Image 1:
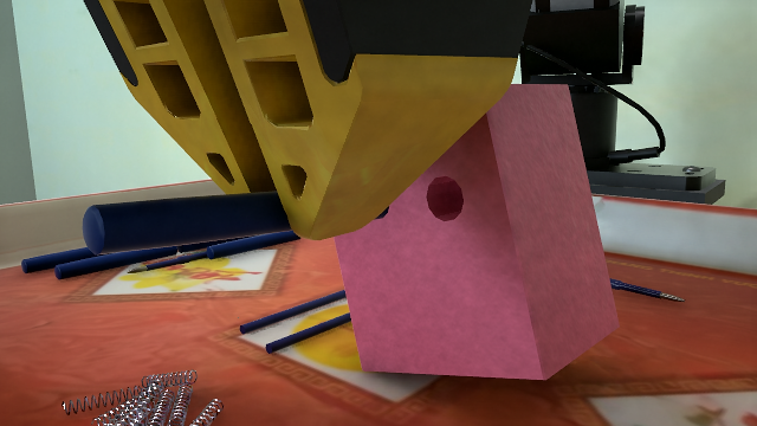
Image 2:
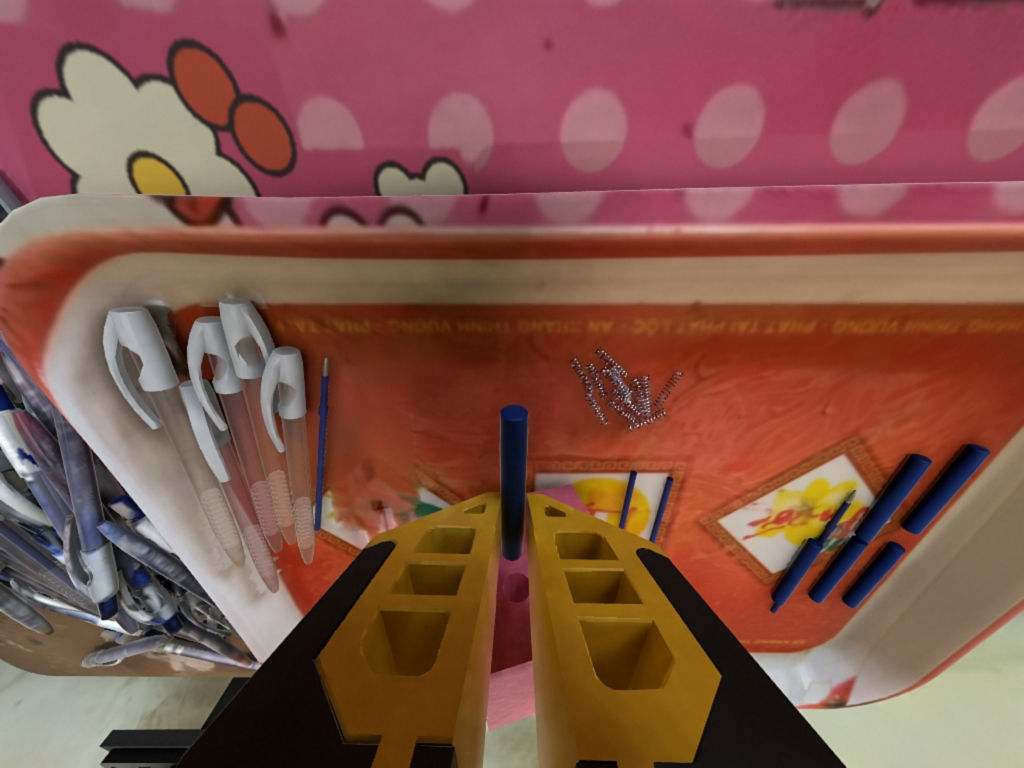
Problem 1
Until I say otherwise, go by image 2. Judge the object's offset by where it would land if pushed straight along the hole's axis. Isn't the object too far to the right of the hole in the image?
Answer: No

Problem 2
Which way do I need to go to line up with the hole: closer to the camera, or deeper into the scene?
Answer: Deeper into the scene.

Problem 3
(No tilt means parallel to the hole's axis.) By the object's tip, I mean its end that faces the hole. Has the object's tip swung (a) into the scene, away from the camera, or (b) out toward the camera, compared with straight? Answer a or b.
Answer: a
